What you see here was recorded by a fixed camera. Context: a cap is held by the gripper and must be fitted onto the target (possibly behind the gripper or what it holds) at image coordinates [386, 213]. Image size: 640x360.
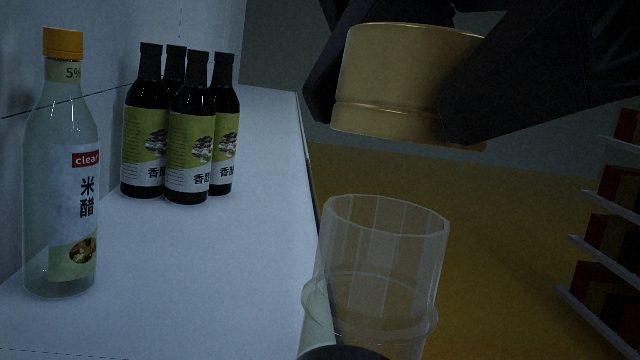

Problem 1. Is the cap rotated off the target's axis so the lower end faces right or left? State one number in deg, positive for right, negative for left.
1.2
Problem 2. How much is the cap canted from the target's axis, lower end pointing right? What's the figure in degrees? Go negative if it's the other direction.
1.2
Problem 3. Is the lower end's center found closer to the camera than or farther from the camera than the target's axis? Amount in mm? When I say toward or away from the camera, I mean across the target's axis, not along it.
0.9 mm closer
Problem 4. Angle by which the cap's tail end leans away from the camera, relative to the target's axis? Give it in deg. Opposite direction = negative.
7.2
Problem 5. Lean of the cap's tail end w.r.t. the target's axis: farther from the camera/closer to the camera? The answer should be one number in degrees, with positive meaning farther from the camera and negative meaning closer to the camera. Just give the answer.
7.2
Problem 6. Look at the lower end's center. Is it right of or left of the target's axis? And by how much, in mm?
1.3 mm right
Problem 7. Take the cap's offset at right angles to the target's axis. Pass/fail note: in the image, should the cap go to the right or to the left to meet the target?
To the left
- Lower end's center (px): (406, 140)
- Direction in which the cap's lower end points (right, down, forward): [-0.15, 0.98, 0.12]
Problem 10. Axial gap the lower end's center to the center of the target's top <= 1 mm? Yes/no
No
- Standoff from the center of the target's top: 19.3 mm
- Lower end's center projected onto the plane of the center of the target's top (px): (391, 215)
